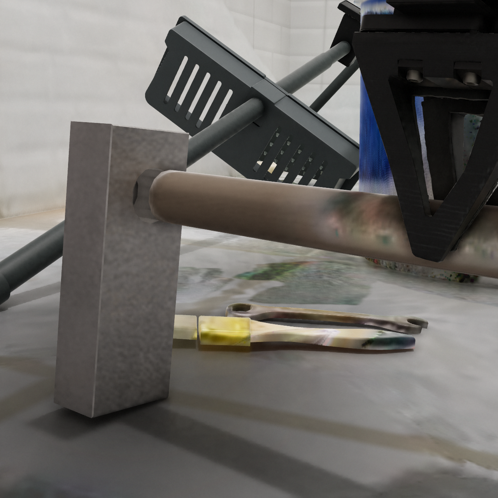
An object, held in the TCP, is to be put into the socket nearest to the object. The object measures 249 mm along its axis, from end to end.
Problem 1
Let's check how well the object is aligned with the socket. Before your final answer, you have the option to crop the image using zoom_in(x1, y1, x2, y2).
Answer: zoom_in(60, 10, 330, 280)
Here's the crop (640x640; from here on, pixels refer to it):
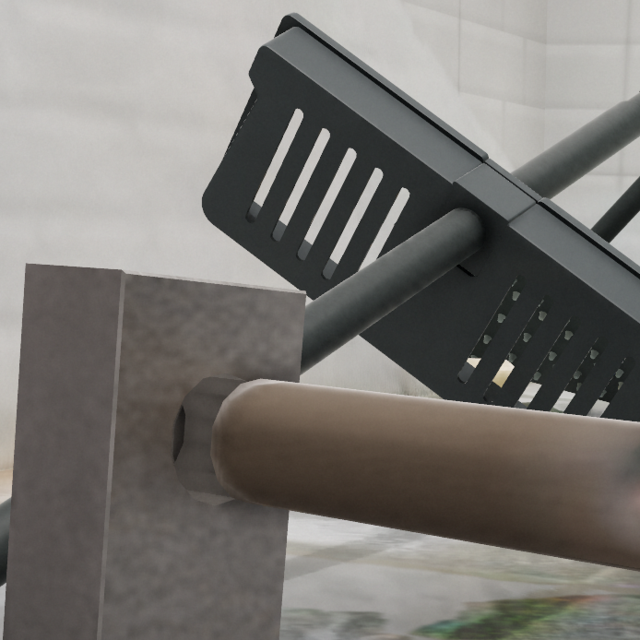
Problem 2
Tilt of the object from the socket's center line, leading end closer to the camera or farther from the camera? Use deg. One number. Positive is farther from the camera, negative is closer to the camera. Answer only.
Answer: -0.4
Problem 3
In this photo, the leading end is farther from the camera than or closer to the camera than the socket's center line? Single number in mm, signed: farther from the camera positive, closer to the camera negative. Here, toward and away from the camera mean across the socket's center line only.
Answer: 9
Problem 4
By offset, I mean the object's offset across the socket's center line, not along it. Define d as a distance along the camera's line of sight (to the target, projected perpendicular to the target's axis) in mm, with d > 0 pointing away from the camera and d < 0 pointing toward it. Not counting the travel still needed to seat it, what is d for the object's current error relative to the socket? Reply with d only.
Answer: 9
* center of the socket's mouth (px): x=220, y=439
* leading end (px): x=254, y=441
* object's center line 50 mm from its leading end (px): x=445, y=467
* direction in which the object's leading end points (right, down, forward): [-0.79, -0.14, 0.59]
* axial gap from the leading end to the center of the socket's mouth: 1 mm
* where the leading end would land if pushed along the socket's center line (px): x=250, y=440
